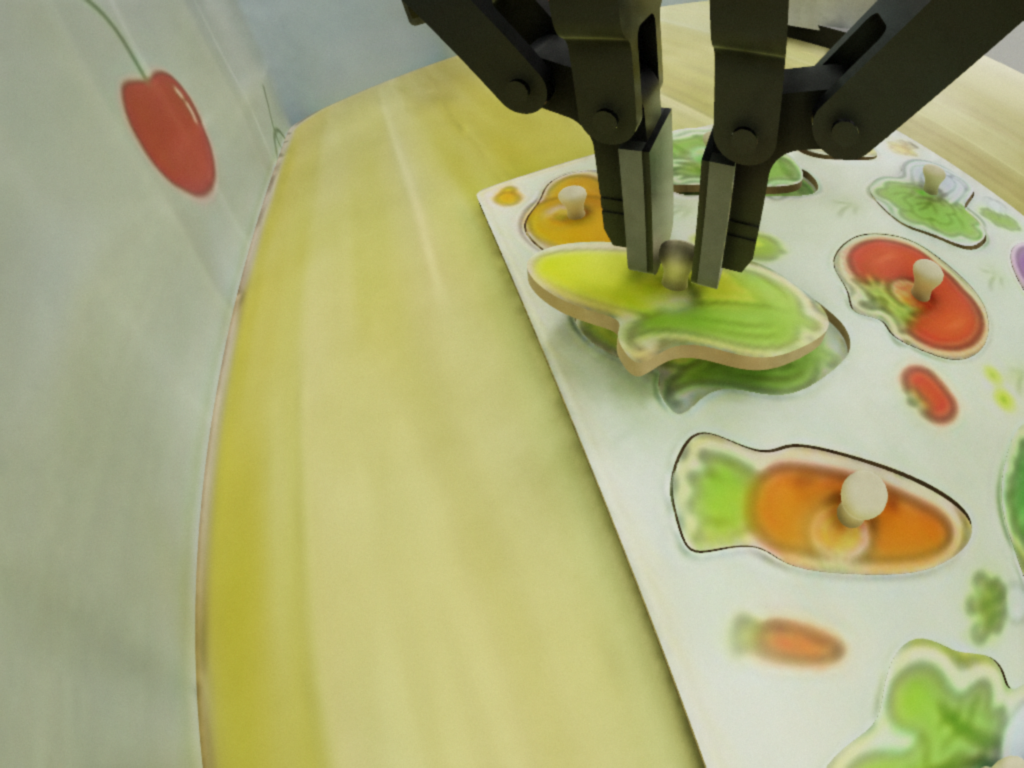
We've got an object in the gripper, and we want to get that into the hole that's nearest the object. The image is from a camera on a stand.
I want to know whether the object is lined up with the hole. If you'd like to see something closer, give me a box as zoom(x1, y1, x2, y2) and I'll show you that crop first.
zoom(330, 70, 960, 700)
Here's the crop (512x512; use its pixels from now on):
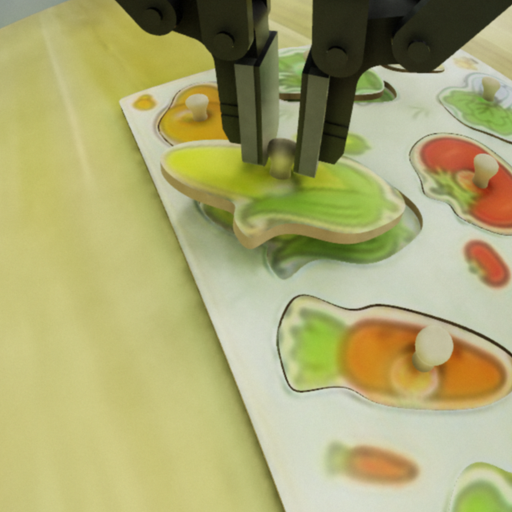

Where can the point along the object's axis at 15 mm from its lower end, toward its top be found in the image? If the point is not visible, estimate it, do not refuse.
[289, 149]

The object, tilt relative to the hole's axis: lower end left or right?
left

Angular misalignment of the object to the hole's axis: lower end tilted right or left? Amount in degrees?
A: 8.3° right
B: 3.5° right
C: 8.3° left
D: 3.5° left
C

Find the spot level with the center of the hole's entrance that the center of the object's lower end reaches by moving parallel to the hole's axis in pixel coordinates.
[283, 218]

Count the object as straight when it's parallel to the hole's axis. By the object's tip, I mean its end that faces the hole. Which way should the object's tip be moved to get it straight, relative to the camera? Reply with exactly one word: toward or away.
away

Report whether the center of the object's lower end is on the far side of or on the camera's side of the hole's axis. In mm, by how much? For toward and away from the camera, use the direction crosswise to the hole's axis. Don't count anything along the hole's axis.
camera's side, 4.8 mm

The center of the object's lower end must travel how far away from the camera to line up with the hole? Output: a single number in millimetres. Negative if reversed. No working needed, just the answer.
+4.8

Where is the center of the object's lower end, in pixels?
[283, 189]

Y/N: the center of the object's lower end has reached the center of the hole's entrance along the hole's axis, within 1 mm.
no

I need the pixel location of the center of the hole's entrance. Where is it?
[311, 209]

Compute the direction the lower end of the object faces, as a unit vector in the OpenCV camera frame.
[0.07, 0.71, 0.70]
